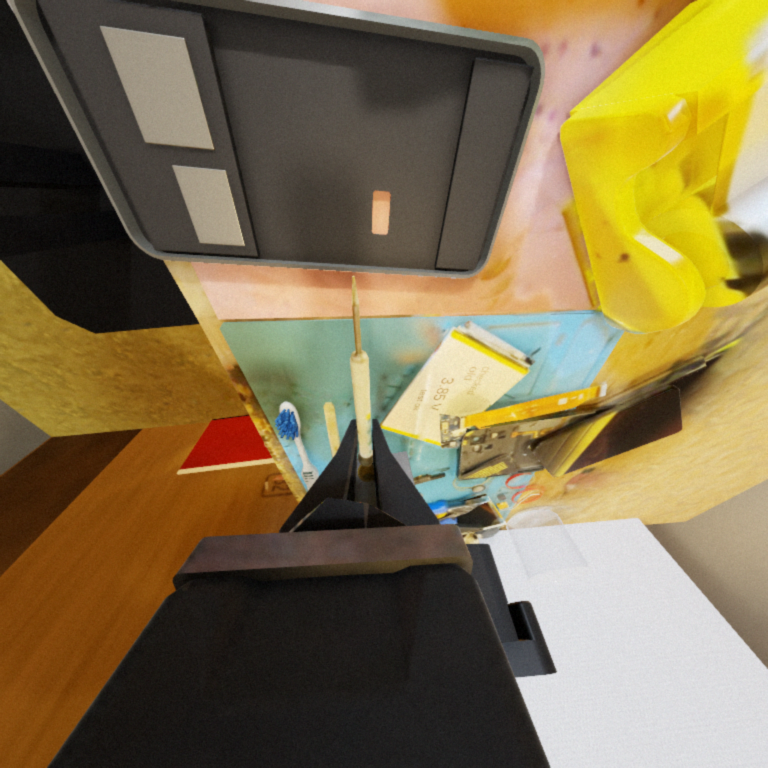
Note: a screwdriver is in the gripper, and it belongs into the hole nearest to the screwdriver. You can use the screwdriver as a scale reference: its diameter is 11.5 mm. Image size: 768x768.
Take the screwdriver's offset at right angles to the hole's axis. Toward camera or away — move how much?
6.2 mm toward the camera.
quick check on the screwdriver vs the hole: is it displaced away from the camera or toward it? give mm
away from the camera, 6.2 mm
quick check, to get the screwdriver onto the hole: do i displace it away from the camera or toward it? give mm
toward the camera, 6.2 mm
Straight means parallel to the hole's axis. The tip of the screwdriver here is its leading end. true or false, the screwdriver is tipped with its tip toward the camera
true
